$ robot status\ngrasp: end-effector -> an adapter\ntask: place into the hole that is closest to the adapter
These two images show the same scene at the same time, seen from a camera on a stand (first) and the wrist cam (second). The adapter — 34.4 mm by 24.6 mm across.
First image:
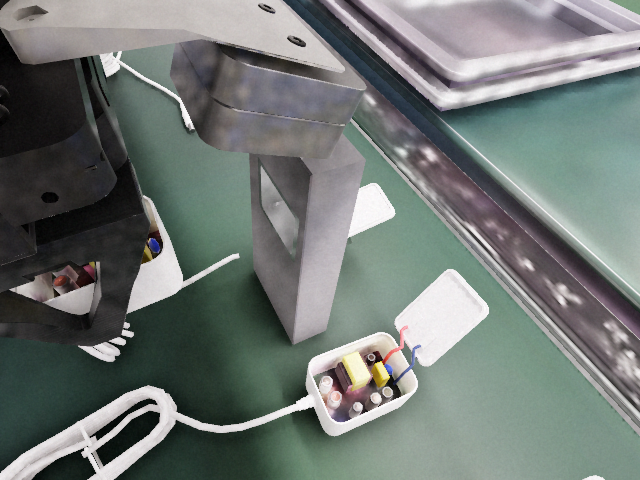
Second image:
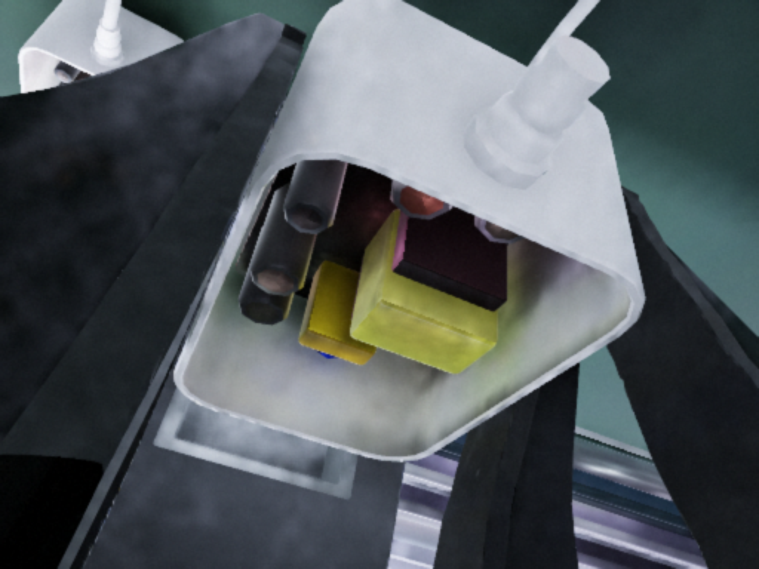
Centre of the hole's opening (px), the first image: [276, 211]
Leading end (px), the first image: [169, 240]
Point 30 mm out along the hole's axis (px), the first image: [210, 231]
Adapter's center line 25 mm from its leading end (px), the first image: [102, 265]
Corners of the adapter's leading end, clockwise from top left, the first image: [150, 194], [170, 233], [188, 285], [168, 249]
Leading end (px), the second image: [310, 357]
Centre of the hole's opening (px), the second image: [275, 403]
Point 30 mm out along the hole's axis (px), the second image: [314, 361]
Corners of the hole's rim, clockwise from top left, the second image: [214, 324], [362, 374], [337, 484], [173, 437]
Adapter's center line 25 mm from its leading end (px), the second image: [384, 264]
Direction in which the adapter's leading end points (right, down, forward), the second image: [-0.42, 0.51, 0.75]
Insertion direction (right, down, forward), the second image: [-0.37, 0.41, 0.83]
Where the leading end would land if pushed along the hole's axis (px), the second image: [248, 426]
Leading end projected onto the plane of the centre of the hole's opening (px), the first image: [280, 207]

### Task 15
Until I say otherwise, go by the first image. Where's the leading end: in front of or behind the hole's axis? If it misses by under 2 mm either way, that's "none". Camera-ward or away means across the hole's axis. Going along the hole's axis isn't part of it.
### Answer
In front

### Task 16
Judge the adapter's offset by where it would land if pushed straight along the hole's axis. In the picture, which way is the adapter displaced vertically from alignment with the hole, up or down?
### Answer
Up

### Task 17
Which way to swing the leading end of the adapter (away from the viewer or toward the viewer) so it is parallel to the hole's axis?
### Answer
Away

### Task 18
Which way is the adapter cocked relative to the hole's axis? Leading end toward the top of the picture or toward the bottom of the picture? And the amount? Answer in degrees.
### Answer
4 degrees up

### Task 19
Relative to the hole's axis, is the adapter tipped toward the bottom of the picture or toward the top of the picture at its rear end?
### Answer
Down

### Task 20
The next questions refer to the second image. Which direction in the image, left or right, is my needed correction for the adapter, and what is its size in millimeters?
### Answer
Right, 5.3 mm

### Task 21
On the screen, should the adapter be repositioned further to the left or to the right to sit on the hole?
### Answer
It should be repositioned further to the right.
